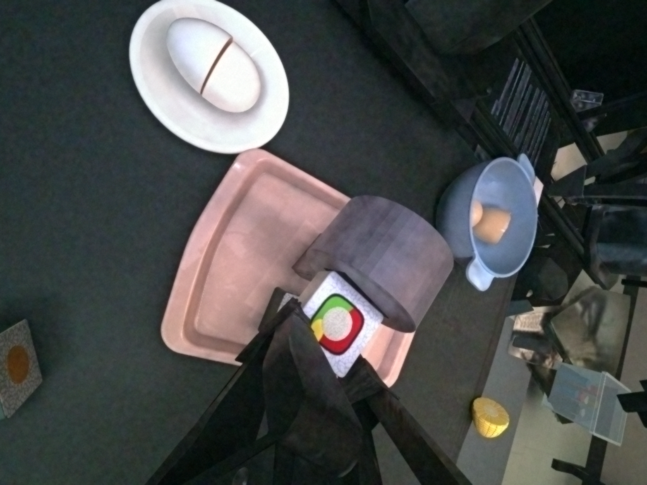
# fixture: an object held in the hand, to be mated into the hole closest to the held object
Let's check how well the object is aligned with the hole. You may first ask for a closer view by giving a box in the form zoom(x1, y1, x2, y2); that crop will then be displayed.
zoom(290, 230, 430, 370)
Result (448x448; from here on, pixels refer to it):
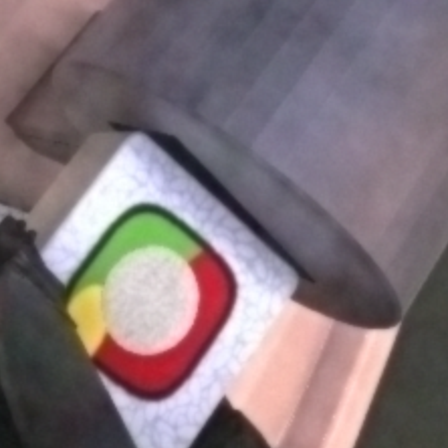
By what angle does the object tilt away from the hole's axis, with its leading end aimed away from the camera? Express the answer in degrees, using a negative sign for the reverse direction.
-1
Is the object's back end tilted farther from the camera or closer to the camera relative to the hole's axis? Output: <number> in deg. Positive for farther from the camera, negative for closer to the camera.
1
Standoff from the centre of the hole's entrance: 0.11 cm
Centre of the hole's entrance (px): (209, 200)
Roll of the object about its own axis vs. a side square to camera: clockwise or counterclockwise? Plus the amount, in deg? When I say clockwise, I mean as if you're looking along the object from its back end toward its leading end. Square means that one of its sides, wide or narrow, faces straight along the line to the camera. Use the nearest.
Clockwise, 21°
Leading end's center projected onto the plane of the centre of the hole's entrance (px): (199, 193)
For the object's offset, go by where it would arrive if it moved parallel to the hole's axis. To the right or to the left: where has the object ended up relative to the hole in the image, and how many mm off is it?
To the left, 2.2 mm
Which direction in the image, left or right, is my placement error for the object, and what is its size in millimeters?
Left, 2.2 mm
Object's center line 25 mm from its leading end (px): (105, 321)
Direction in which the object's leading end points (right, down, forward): [0.61, -0.74, 0.29]
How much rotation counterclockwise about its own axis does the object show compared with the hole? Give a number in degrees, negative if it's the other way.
12
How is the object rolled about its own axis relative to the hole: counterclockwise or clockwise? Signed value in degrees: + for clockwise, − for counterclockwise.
-12
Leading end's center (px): (195, 198)
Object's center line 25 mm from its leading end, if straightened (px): (105, 321)
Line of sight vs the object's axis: 78°
